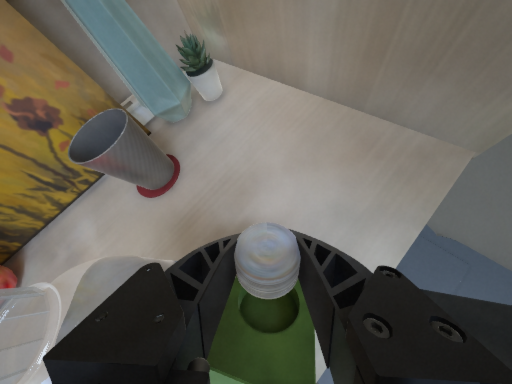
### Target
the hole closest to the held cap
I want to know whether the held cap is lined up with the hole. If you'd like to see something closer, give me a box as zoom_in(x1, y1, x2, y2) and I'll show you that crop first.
zoom_in(190, 204, 370, 384)
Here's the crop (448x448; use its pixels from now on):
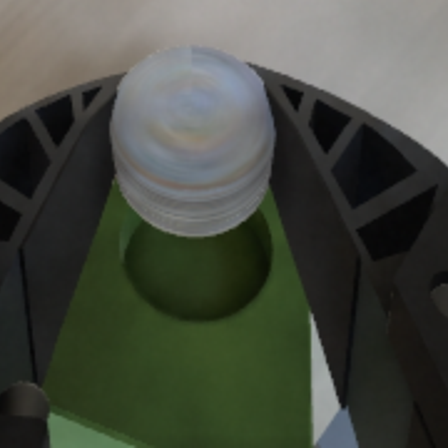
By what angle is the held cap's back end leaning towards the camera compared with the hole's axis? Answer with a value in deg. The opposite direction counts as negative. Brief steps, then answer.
If it were straight, the held cap would be seen about 45° from end-on
It's seen about 27° from end-on
Its back end leans 45 - 27 = 18° nearer to the camera, so its leading end points further from the camera
So: 18
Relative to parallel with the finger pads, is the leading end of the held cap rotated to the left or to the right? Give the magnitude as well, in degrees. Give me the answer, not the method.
0 degrees
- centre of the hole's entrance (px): [195, 235]
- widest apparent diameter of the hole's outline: 155 px
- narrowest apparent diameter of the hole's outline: 146 px
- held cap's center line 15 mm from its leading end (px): [191, 119]
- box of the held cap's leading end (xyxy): [114, 84, 272, 238]
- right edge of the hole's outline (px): [271, 237]
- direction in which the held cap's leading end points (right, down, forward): [0.05, 0.77, 0.64]
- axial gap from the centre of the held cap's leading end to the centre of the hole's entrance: 33.3 mm
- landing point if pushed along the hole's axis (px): [193, 237]
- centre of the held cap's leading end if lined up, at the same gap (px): [194, 148]
